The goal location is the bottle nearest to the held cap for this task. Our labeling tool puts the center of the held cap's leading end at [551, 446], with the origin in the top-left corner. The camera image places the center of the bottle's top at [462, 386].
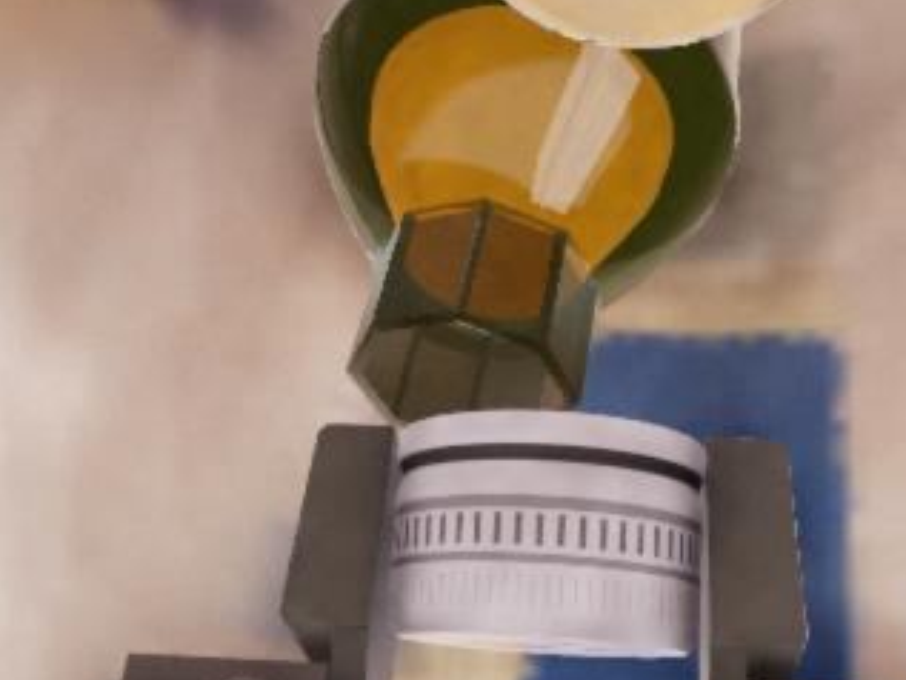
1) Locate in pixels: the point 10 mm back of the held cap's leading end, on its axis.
[546, 552]
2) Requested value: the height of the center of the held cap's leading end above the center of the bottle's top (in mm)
5.4
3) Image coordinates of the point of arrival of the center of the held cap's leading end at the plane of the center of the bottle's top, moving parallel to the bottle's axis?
[559, 401]
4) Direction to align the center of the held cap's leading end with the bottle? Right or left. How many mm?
9.7 mm left
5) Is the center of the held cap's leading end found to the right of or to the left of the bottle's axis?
right
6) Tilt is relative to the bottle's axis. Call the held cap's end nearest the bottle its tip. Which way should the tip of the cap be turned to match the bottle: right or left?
Right
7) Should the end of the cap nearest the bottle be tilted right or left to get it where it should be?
right
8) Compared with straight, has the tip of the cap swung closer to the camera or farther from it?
closer
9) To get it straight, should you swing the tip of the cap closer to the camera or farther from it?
farther
